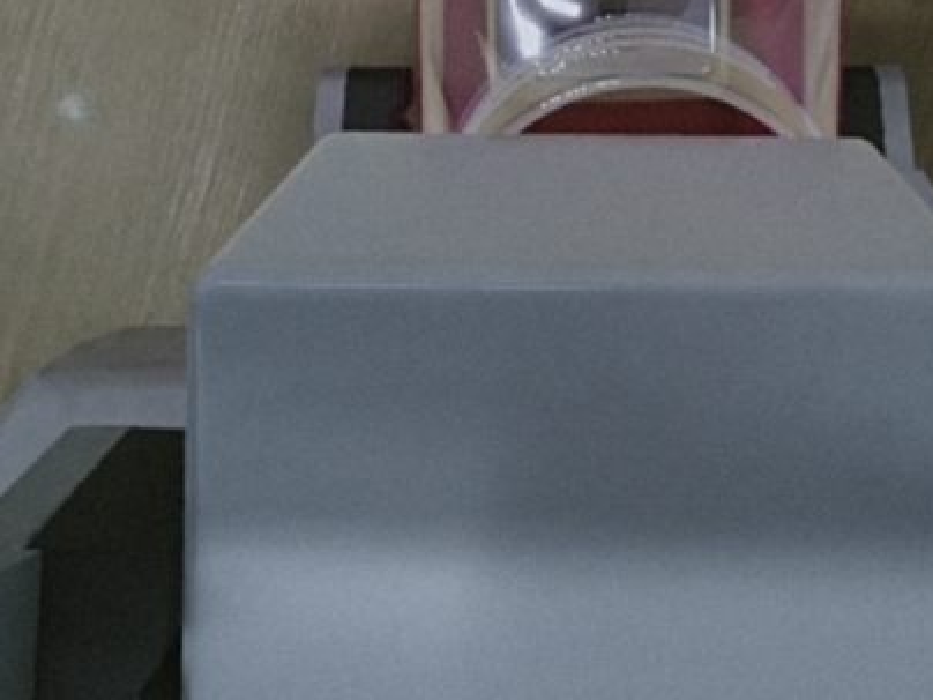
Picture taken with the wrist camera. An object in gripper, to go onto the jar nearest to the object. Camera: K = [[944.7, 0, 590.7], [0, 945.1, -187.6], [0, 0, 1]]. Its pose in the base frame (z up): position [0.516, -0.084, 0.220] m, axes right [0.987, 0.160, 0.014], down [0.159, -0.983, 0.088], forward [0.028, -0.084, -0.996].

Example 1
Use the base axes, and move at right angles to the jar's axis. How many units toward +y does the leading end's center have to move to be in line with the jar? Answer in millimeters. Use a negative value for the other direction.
12
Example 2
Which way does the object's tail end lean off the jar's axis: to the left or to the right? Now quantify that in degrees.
Left, 1°
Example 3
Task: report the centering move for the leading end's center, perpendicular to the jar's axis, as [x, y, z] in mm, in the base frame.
[3.4, 12.3, 0.0]
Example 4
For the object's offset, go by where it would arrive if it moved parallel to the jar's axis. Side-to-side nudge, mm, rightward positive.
6 mm
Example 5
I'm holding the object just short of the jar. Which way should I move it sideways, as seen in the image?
Right.
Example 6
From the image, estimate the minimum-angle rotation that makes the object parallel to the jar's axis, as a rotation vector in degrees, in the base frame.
[6, 2, 0]
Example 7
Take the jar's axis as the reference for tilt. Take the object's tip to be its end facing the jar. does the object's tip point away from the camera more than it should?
yes
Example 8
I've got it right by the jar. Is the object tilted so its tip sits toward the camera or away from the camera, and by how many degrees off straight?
Tip away from the camera, 6°
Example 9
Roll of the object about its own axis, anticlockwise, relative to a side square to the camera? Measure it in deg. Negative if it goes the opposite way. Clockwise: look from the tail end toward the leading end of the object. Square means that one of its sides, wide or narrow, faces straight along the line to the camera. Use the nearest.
-1
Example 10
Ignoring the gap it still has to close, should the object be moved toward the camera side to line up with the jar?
Yes
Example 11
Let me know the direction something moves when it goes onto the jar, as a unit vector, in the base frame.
[0.00, 0.00, -1.00]
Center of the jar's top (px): [646, 284]
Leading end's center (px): [593, 418]
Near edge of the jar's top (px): [632, 73]
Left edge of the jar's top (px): [428, 300]
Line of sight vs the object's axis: 32°
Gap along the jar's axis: 3 mm
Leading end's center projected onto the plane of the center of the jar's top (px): [593, 393]
